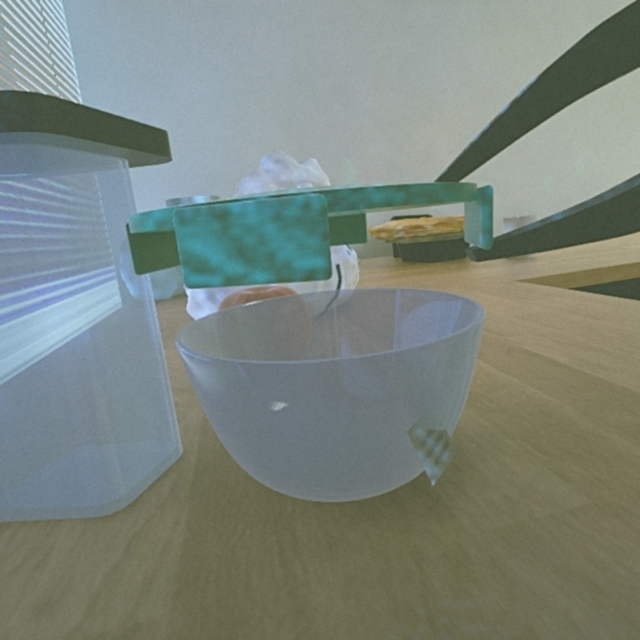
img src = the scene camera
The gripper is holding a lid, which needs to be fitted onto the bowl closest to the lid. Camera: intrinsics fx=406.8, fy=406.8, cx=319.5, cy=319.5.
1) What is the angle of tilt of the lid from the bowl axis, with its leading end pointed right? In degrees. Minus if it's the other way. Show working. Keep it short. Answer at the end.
Leading end at (308, 258)
30 mm back along its center line: (302, 189)
If it were straight, that would be at (302, 189)
The difference has a component of 0.3 px right
At about 2.29 px/mm, that's 0.3 / 2.29 = 0.1 mm
Its top leans asin(0.1 / 30) = 0° that way
=> 0
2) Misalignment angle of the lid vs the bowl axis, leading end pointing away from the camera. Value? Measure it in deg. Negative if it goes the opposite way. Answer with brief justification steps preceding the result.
If it were straight, the lid would be seen about 86° from end-on
It's seen about 85° from end-on
Its top leans 86 - 85 = 1° towards the camera, so its leading end points away from the camera
=> +1
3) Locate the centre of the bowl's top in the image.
(327, 313)
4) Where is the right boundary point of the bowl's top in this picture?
(474, 299)
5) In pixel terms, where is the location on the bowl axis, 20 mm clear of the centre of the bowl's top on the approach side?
(324, 271)
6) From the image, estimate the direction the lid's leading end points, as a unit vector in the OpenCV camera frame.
[0.09, 0.97, 0.24]
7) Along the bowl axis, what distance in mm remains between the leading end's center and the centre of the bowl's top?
26.7 mm
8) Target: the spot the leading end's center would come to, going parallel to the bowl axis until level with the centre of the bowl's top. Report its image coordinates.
(314, 315)
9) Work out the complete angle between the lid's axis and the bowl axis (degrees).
1
